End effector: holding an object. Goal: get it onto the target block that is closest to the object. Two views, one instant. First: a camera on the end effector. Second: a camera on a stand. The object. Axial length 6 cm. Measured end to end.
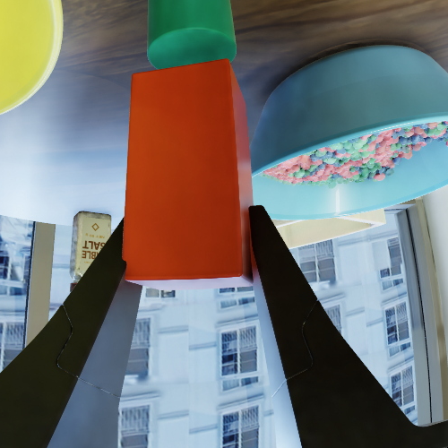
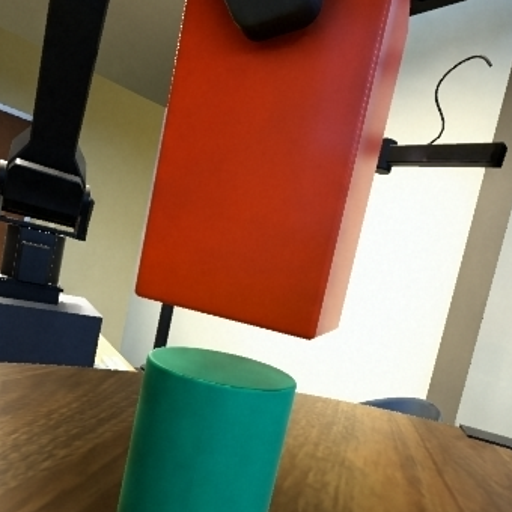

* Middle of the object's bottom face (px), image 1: (191, 88)
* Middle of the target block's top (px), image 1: (192, 55)
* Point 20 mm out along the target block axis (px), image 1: (194, 111)
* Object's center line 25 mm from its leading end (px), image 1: (193, 164)
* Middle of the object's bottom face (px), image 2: (249, 315)
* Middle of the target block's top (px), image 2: (225, 365)
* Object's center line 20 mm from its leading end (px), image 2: (274, 205)
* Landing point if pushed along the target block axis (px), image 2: (237, 370)
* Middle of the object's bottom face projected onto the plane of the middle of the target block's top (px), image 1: (190, 60)
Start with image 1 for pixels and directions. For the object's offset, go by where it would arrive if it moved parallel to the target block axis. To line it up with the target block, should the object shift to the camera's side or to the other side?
the camera's side
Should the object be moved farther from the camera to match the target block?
No
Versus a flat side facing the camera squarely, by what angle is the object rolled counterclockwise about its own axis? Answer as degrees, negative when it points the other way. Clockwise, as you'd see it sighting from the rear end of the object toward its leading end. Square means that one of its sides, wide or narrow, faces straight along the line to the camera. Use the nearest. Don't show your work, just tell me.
14
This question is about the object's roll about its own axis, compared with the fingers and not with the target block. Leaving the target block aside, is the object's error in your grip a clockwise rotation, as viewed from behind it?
No
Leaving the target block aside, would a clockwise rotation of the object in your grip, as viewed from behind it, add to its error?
No
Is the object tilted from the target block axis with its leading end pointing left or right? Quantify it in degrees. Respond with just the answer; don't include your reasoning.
0°
